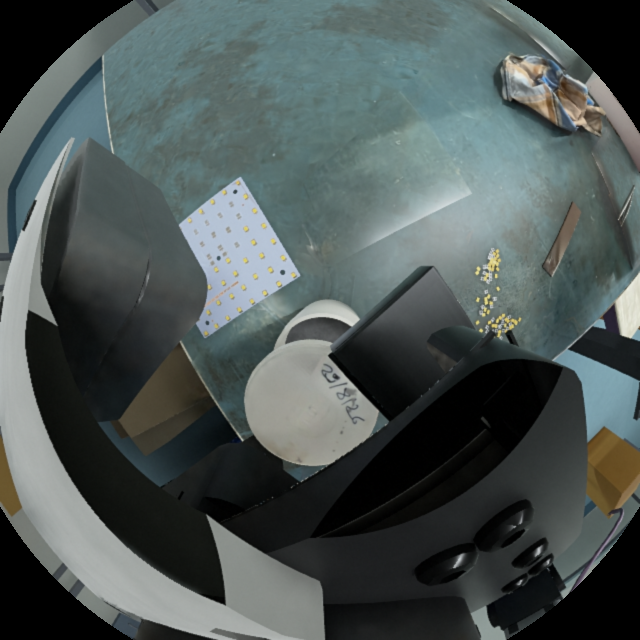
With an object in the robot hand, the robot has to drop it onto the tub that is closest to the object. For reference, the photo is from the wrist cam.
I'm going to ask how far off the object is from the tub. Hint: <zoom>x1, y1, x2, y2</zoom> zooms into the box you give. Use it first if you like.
<zoom>210, 260, 480, 530</zoom>
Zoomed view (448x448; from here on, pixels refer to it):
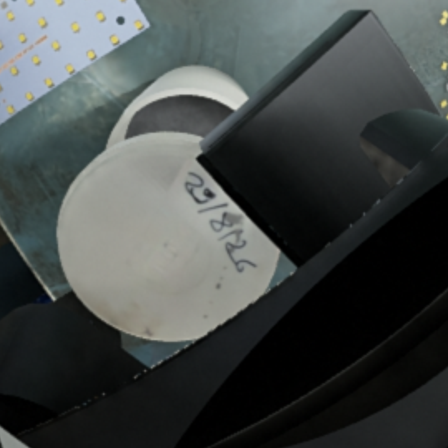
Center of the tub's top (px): (186, 172)
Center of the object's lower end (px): (169, 232)
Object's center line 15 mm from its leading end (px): (165, 256)
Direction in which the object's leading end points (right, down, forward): [0.03, -0.12, 0.99]
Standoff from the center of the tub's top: 12 mm
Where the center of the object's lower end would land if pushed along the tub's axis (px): (172, 216)

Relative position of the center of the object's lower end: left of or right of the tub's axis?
Left

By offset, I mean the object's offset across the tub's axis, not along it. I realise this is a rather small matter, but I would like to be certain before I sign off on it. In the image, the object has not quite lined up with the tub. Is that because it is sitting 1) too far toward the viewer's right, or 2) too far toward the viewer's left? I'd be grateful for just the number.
2

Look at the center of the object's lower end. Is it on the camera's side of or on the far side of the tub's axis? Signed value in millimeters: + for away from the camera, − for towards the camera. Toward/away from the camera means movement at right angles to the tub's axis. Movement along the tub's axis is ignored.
16

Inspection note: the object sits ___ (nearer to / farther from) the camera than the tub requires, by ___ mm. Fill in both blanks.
Farther from, 16 mm
